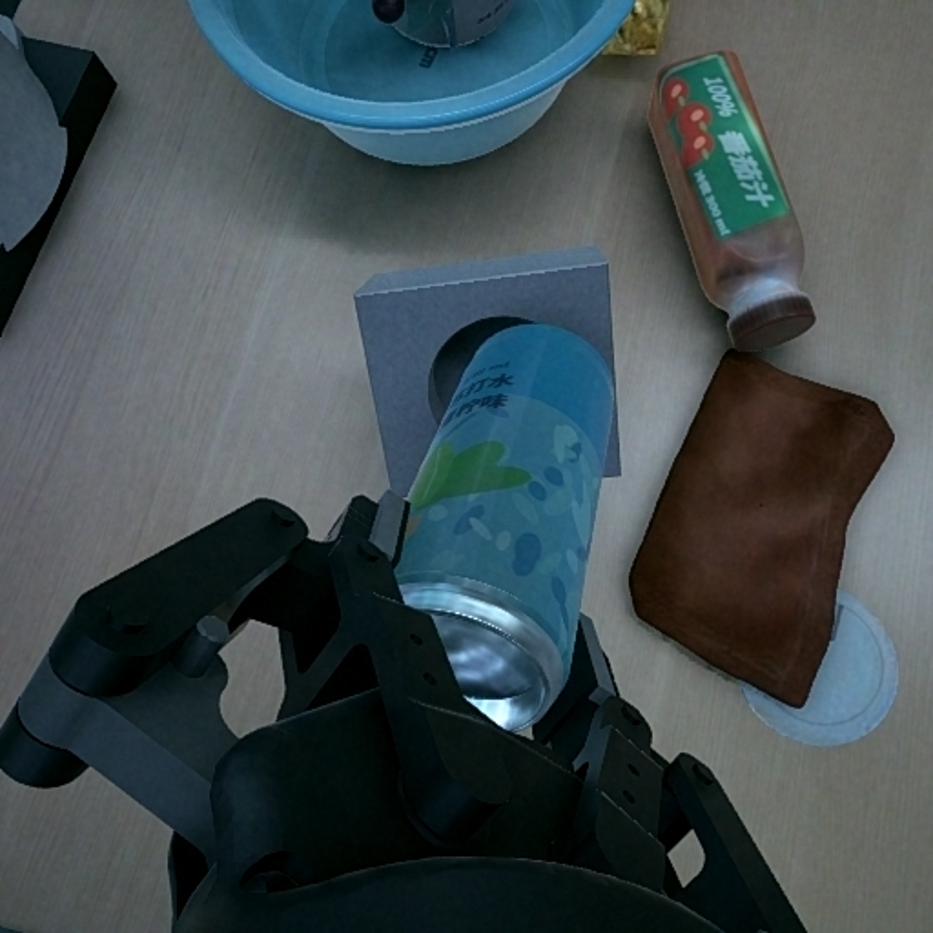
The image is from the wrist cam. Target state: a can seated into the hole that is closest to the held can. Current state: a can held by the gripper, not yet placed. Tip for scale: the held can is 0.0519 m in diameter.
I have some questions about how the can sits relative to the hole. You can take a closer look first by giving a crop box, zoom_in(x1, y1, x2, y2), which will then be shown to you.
zoom_in(330, 160, 900, 730)
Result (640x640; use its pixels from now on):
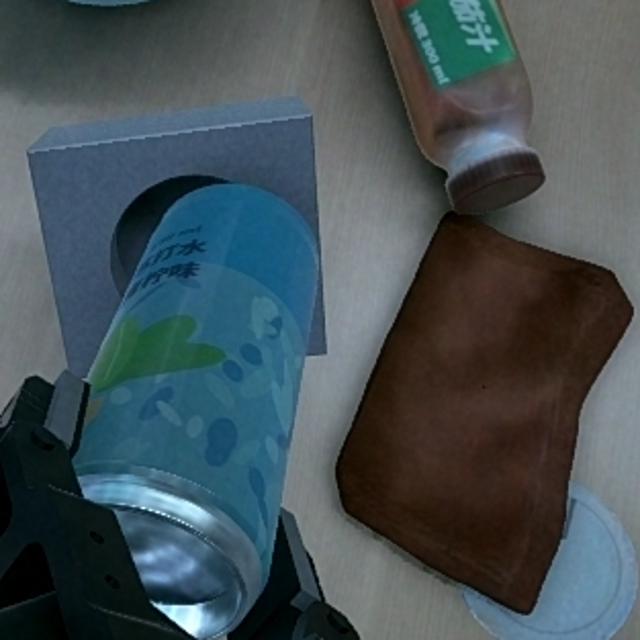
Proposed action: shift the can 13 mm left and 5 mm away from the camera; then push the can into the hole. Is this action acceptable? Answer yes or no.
No. Tilt the can's tail end 11.4 deg right and 15.5 deg towards the camera, pivoting on its leading end. Then make that move, and slide it straight in.
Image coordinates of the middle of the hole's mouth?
(194, 260)
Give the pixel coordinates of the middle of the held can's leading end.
(235, 257)
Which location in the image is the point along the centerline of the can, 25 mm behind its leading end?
(220, 304)
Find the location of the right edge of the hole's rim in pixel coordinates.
(281, 257)
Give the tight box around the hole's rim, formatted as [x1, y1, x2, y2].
[110, 175, 281, 338]
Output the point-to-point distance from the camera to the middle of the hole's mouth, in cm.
27.8 cm
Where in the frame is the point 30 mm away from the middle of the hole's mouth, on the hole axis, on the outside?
(193, 291)
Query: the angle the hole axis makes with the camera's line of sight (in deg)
17.8
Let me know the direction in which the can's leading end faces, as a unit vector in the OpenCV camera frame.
[0.24, -0.62, 0.75]
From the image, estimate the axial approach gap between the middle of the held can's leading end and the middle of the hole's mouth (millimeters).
15
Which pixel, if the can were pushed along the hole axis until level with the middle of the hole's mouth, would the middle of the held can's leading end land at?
(233, 243)
